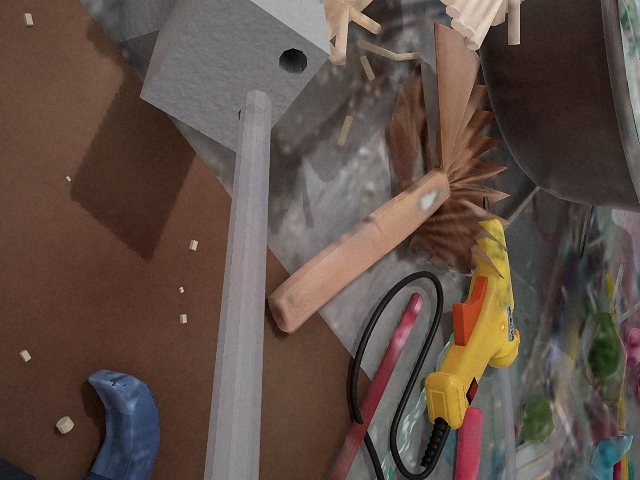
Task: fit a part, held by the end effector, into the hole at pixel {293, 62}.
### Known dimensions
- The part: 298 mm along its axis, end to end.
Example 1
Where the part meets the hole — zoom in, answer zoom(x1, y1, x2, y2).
zoom(140, 0, 370, 230)
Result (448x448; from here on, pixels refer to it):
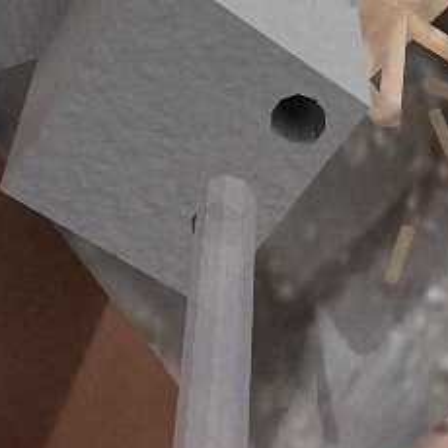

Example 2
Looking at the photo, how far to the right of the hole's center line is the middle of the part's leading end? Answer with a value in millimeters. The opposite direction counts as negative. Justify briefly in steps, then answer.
Leading end at (227,200), hole at (298,120)
Gap along the axis ≈ 30.4 mm
Pushed straight in, it lands at (231,91)
Its miss has a component of 66.7 px to the left
Scale that way ≈ 7.18 px/mm
Offset = 66.7 / 7.18 = 9.3 mm
Answer: -9.3

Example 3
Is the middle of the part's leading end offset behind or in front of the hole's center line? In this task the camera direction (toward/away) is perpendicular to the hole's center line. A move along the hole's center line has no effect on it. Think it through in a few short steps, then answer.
Leading end at (227,200), hole at (298,120)
Gap along the axis ≈ 30.4 mm
Pushed straight in, it lands at (231,91)
Its miss has a component of 29.2 px toward the viewer
Scale that way ≈ 6.7 px/mm
Offset = 29.2 / 6.7 = 4.4 mm
Answer: in front

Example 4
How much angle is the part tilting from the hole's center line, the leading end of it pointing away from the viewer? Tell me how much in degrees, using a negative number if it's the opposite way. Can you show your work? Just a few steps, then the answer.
Leading end at (227,200)
30 mm back along its center line: (217,344)
If it were straight, that would be at (222,343)
The difference has a component of 0.9 px away from the viewer
At about 7.89 px/mm, that's 0.9 / 7.89 = 0.1 mm
Its rear end leans asin(0.1 / 30) = 0° that way
Answer: 0

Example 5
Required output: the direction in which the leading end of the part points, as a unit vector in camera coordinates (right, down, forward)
[-0.04, -0.65, 0.76]

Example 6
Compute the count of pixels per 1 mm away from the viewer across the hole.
6.6

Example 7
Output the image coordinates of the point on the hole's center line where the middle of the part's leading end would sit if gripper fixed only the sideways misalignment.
(303,232)
